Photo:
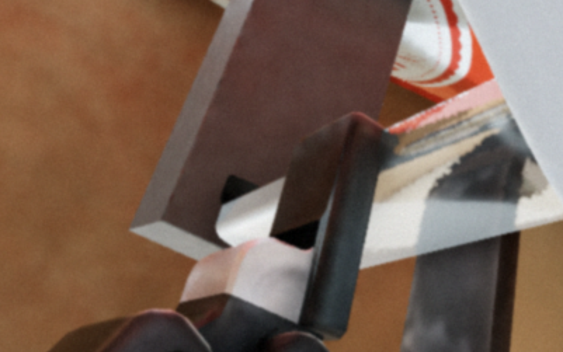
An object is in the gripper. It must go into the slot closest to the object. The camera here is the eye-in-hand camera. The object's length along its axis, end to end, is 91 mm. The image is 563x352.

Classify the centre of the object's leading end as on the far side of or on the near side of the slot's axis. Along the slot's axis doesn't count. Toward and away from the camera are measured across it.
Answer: Near side
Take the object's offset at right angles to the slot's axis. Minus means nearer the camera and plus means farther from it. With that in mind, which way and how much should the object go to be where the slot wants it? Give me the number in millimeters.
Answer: +10 mm
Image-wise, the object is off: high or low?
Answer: Low
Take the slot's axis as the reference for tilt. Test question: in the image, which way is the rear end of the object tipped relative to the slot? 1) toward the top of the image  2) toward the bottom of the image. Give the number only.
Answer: 1
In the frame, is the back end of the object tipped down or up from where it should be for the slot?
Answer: up
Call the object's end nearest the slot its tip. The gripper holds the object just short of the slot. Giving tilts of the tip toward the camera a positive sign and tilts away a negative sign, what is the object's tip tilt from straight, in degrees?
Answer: +4°
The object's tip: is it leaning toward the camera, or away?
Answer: toward
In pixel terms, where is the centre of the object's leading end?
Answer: (270, 244)
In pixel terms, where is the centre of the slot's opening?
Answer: (273, 214)
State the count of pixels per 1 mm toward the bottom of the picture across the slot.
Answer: 3.8
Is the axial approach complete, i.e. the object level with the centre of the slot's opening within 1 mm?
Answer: No
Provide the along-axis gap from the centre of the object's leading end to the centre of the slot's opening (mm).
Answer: 14
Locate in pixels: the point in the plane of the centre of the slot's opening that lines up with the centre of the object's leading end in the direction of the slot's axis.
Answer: (243, 248)
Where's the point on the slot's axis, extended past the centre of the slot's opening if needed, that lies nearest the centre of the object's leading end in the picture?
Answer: (301, 208)
